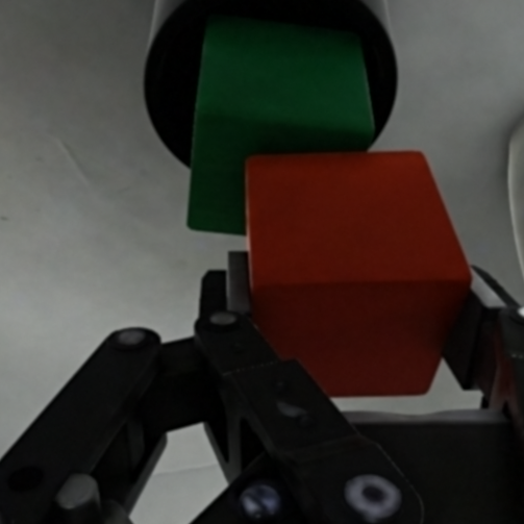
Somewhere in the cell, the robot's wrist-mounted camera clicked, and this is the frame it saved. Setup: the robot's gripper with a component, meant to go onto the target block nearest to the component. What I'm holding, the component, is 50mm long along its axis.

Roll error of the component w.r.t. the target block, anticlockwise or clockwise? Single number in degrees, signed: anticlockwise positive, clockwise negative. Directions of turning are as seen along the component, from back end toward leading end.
9
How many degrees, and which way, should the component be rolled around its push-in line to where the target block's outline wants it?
9° clockwise.
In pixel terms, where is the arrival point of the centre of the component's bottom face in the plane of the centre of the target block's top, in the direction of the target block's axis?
(325, 207)
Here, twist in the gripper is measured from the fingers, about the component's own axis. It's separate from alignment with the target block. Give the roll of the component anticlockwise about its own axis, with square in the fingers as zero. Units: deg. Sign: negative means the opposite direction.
1
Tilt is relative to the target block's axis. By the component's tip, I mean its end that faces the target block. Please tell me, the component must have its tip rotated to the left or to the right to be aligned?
To the right.
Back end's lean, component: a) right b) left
a
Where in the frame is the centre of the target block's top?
(271, 187)
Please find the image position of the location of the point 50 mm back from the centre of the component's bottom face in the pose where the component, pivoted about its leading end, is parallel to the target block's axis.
(336, 360)
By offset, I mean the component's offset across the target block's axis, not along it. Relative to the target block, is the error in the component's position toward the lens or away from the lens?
Away from the lens
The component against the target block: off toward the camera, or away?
away
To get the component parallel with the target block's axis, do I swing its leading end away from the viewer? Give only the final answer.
no
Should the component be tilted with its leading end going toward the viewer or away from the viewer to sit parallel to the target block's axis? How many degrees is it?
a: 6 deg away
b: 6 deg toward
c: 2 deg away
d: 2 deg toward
b
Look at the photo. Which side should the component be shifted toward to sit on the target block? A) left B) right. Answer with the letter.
A
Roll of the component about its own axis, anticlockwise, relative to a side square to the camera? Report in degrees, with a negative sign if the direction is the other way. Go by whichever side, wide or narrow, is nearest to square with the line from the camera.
-13
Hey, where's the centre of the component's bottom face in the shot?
(326, 218)
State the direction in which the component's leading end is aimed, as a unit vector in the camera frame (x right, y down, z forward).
[0.00, -0.74, 0.67]
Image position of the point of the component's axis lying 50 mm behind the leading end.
(350, 348)
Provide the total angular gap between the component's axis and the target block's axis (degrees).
7 deg
